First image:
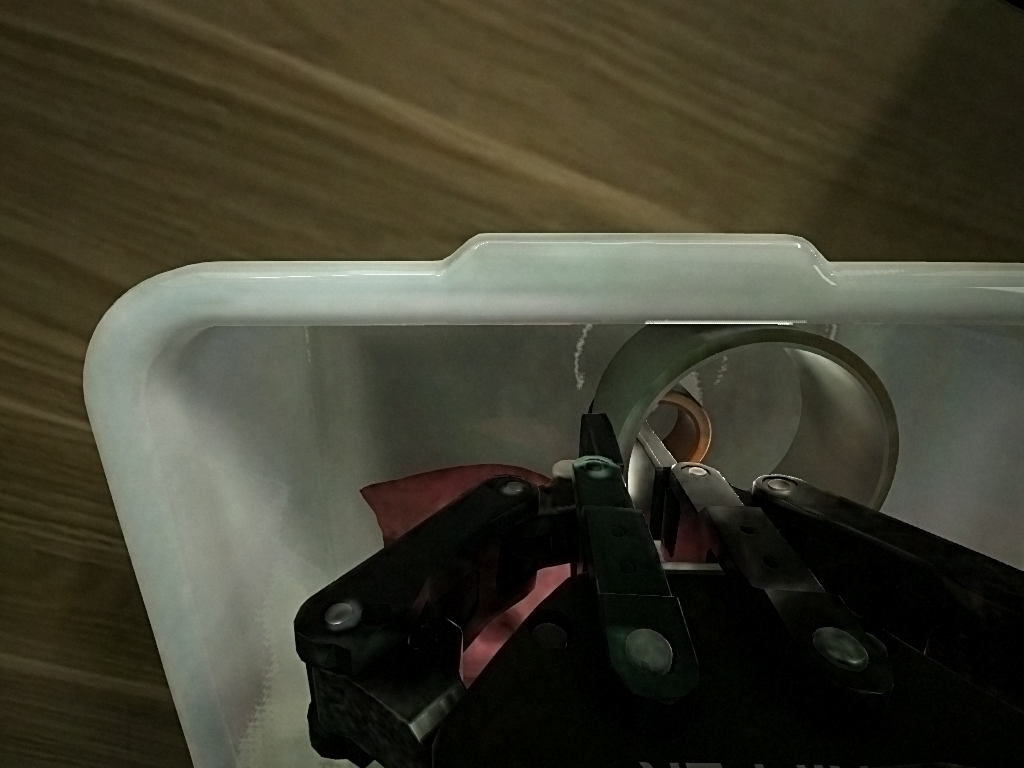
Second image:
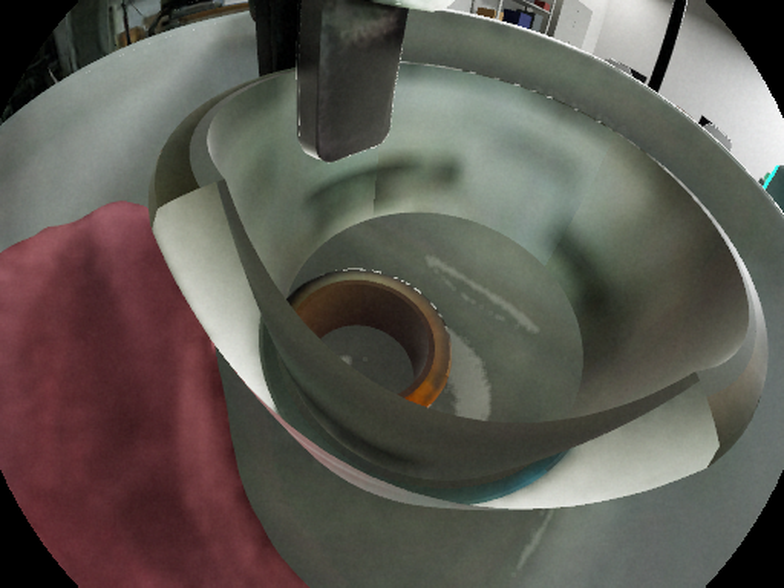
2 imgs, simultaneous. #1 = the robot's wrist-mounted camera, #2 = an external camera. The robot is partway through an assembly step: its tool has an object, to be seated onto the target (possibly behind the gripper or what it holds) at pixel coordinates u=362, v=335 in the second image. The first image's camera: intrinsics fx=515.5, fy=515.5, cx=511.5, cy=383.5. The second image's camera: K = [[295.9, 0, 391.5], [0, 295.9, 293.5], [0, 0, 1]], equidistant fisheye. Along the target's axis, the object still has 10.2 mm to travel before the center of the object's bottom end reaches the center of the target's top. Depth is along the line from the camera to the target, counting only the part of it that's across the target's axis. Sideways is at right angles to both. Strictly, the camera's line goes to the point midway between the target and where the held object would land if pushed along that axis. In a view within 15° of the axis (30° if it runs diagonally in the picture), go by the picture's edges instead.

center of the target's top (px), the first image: (654, 439)
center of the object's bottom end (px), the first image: (701, 417)
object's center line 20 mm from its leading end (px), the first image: (721, 438)
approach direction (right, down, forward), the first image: [-0.02, -0.35, 0.94]
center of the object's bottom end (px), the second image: (449, 308)
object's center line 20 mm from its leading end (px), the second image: (475, 244)
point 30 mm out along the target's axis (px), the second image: (365, 251)
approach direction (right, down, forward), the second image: [-0.10, 0.58, 0.81]
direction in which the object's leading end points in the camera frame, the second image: [-0.10, 0.63, 0.77]
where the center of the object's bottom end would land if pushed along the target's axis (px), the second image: (438, 329)
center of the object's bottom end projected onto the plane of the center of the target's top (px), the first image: (692, 406)
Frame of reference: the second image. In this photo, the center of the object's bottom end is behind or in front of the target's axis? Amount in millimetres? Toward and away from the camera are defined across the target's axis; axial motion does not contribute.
8 mm behind
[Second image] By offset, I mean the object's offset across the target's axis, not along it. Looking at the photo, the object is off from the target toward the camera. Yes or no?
No
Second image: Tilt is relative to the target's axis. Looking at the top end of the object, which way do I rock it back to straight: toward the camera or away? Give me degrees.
Toward the camera, 3°
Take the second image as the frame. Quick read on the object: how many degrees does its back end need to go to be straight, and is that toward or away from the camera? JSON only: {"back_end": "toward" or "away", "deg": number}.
{"back_end": "toward", "deg": 3}
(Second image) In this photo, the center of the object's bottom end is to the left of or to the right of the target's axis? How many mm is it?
18 mm right
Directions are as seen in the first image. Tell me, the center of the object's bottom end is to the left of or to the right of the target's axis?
right
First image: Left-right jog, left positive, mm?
20 mm
